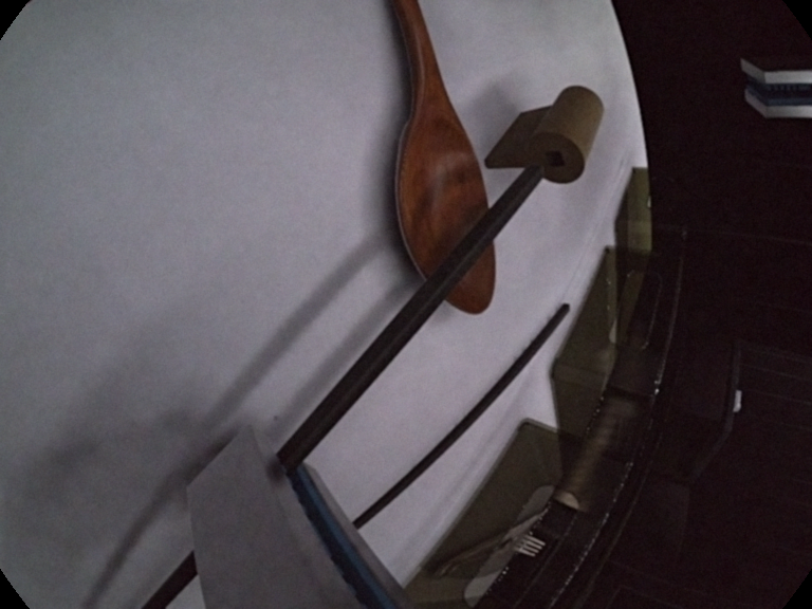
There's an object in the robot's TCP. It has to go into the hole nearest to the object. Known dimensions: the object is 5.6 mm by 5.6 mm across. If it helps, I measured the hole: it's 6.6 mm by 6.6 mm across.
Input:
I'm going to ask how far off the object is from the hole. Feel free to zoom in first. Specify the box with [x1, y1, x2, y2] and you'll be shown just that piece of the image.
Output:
[490, 120, 600, 230]
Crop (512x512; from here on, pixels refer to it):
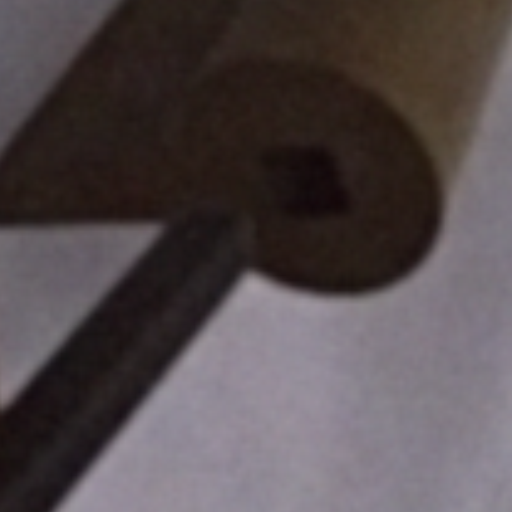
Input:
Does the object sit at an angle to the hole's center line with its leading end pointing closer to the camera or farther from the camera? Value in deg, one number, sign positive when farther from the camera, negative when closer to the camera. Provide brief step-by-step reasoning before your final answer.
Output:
Leading end at [221, 232]
20 mm back along its center line: [110, 363]
If it were straight, that would be at [129, 391]
The difference has a component of 13.4 px closer to the camera
At about 9.9 px/mm, that's 13.4 / 9.9 = 1.4 mm
Its tail end leans asin(1.4 / 20) = 4° that way, so its leading end points farther from the camera
So: 4
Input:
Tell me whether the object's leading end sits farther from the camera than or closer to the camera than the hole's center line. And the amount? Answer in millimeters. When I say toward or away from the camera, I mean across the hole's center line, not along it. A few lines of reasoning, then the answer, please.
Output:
Leading end at [221, 232], hole at [303, 182]
Gap along the axis ≈ 6.7 mm
Pushed straight in, it lands at [247, 187]
Its miss has a component of 32.0 px farther from the camera
Scale that way ≈ 9.69 px/mm
Offset = 32.0 / 9.69 = 3.3 mm
So: farther, 3.3 mm
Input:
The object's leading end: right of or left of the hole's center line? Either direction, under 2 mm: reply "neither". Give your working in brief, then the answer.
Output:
Leading end at [221, 232], hole at [303, 182]
Gap along the axis ≈ 6.7 mm
Pushed straight in, it lands at [247, 187]
Its miss has a component of 47.0 px left
Scale that way ≈ 12.93 px/mm
Offset = 47.0 / 12.93 = 3.6 mm
So: left
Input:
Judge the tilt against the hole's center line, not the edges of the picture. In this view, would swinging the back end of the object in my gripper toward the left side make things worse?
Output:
Yes
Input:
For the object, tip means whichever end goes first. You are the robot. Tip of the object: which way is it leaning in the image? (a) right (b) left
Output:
a
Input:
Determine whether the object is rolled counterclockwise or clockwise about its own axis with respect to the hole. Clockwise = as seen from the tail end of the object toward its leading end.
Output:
clockwise
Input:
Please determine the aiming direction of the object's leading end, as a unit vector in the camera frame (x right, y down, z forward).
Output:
[0.62, -0.70, 0.36]
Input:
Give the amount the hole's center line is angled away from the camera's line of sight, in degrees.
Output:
37 degrees
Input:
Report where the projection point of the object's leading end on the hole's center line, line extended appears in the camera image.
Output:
[279, 228]
